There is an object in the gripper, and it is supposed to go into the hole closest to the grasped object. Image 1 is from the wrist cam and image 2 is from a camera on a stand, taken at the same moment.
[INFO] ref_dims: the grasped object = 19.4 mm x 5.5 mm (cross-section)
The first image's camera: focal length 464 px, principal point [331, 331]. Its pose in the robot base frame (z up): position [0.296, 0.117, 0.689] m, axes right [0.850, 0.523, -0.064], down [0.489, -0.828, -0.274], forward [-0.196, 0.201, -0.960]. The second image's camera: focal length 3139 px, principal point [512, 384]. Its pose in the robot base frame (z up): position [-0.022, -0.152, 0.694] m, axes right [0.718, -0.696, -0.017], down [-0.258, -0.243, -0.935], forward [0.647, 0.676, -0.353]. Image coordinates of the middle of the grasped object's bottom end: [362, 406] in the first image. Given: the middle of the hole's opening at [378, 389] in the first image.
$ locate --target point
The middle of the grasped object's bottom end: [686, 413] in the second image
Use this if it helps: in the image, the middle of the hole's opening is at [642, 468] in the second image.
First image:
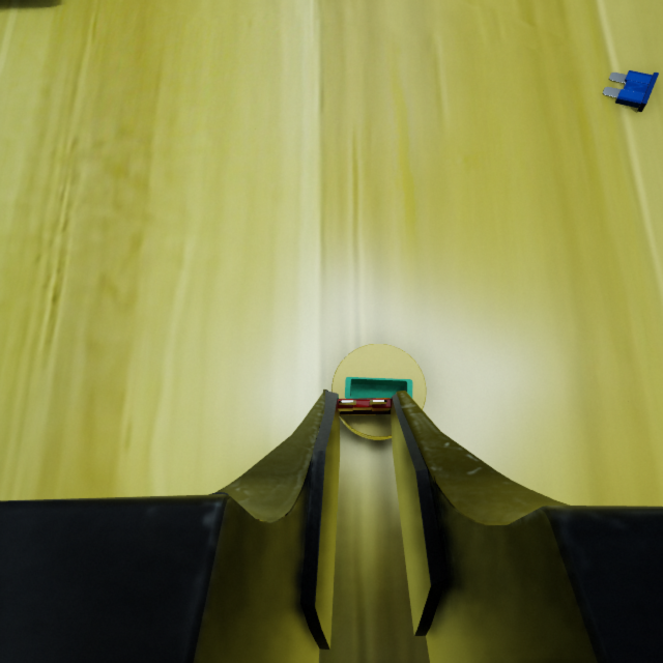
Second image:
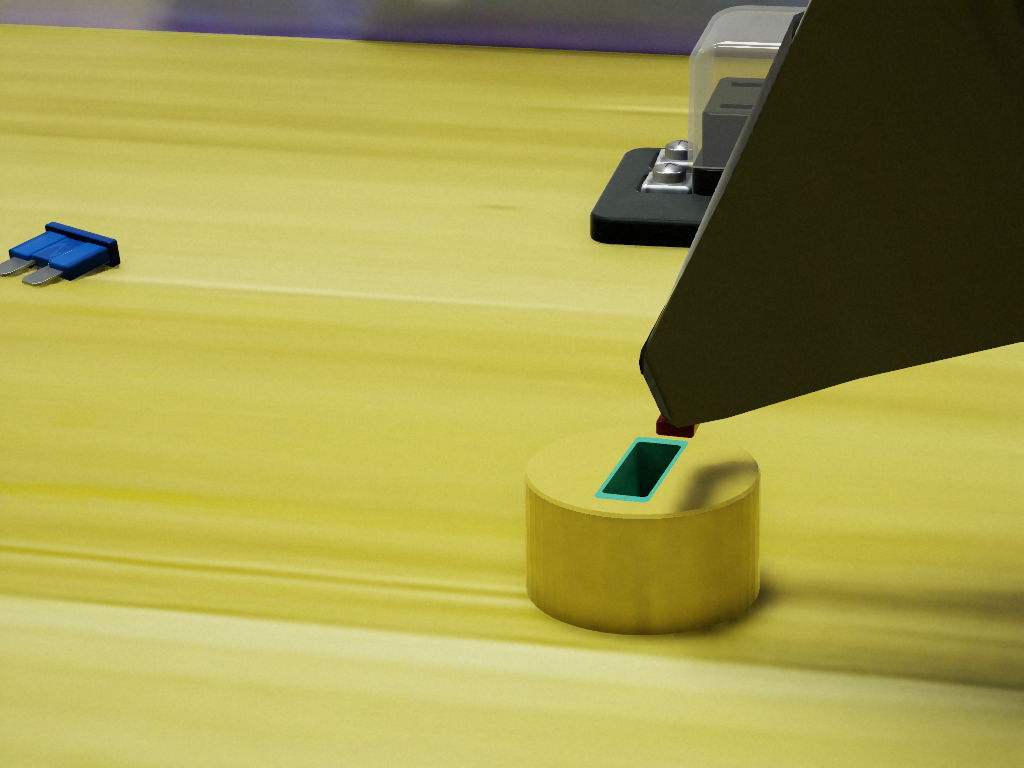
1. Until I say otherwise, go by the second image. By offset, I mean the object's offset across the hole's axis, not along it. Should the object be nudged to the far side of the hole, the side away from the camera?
Yes
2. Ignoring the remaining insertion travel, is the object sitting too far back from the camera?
No.
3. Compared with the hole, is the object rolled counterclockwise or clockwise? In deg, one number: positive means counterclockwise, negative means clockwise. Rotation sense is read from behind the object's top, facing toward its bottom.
3
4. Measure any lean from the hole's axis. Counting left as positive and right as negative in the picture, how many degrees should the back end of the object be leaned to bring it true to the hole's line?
2°
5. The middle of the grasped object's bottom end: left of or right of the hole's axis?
Right
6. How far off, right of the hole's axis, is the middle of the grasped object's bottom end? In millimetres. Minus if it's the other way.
6.4
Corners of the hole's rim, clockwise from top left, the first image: [350, 378], [407, 380], [407, 399], [350, 397]
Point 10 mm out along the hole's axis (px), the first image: [379, 384]
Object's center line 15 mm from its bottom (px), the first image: [362, 402]
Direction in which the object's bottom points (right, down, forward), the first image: [0.05, 0.25, 0.97]
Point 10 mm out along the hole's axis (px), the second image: [642, 405]
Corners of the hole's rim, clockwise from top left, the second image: [638, 441], [682, 445], [646, 497], [600, 492]
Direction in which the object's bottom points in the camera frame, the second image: [-0.01, 0.94, 0.35]
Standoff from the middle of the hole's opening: 11.7 mm
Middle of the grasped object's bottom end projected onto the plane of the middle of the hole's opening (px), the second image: [686, 489]
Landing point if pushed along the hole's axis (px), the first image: [362, 410]
